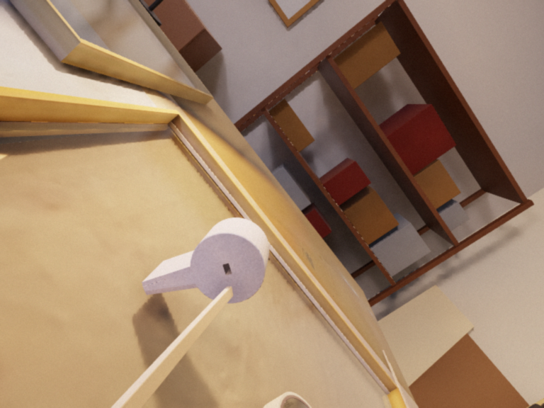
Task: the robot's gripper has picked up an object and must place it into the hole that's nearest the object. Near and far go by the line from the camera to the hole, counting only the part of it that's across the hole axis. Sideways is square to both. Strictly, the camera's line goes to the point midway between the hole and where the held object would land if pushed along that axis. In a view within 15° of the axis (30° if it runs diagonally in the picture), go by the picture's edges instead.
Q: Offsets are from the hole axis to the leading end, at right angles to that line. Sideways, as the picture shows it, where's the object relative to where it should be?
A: Too far right

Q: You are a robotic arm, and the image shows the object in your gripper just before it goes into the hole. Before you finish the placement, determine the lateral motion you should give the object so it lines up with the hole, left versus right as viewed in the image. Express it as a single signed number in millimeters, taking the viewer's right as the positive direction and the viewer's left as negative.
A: -6.7 mm

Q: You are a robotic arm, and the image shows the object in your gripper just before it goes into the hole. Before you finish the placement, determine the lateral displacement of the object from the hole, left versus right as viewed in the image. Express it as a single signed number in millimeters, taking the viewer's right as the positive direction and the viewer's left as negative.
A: +6.7 mm

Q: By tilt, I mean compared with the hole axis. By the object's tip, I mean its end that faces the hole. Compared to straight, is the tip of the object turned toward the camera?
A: No

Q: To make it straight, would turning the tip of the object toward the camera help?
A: Yes

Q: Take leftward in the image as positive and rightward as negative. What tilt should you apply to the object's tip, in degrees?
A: 8°

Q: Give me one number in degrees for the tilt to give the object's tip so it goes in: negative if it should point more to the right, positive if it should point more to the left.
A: +8°

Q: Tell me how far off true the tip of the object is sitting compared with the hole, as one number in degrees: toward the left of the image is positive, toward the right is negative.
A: -8°

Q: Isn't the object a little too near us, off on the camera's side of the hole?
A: No
